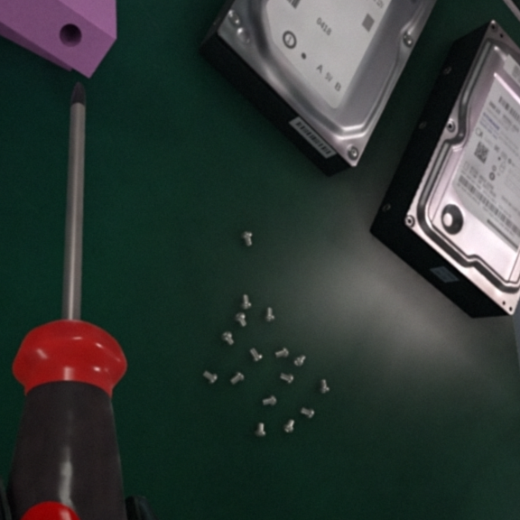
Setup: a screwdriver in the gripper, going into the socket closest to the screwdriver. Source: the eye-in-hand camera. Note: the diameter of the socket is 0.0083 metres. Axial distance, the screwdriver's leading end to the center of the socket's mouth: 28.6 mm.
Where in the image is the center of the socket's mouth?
[70, 35]

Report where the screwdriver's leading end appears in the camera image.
[78, 83]

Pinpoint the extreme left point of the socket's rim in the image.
[59, 34]

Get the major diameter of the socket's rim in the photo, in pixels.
24 px

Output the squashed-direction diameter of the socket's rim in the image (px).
22 px

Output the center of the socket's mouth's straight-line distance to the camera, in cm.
23.7 cm

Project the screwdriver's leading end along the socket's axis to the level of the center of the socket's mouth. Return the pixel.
[80, 36]

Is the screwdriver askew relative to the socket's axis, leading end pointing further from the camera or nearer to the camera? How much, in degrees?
Nearer, 1 degree

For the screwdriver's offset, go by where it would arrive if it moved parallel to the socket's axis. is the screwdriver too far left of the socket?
no

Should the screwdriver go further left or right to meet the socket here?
left

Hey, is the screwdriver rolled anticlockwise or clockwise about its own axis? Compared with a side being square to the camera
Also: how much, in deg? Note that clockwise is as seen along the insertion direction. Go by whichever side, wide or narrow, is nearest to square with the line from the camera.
Clockwise, 30 degrees
